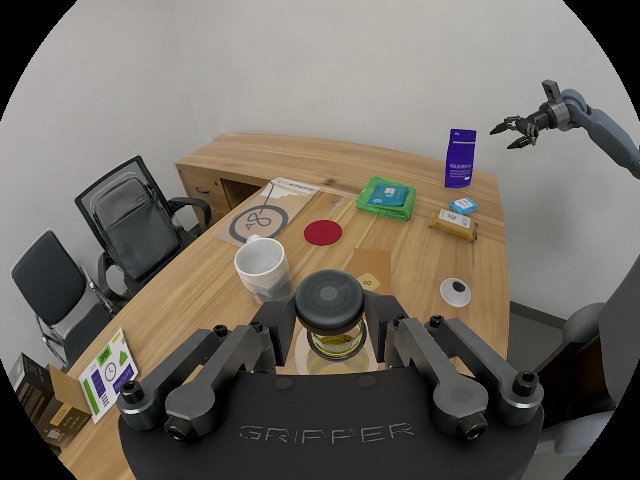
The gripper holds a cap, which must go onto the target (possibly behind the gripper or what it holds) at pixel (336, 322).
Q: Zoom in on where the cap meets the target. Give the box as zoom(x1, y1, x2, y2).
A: zoom(300, 280, 410, 390)
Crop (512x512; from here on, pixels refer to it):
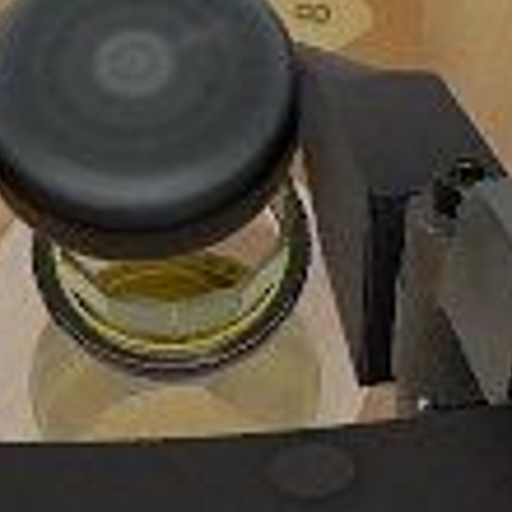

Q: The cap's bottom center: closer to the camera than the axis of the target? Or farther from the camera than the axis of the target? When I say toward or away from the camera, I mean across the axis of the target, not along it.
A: farther

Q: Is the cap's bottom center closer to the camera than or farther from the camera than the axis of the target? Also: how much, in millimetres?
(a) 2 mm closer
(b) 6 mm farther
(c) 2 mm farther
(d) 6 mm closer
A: c

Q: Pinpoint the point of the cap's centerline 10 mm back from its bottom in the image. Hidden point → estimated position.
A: (135, 78)

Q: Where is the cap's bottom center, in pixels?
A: (139, 121)

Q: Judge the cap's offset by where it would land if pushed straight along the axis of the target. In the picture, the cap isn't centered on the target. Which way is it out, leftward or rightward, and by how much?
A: Leftward, 4 mm

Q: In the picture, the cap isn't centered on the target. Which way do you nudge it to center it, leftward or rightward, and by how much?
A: Rightward, 4 mm

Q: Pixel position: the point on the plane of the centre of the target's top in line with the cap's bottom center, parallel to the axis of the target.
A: (144, 185)

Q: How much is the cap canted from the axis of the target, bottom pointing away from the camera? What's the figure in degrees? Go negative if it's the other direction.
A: -0.2
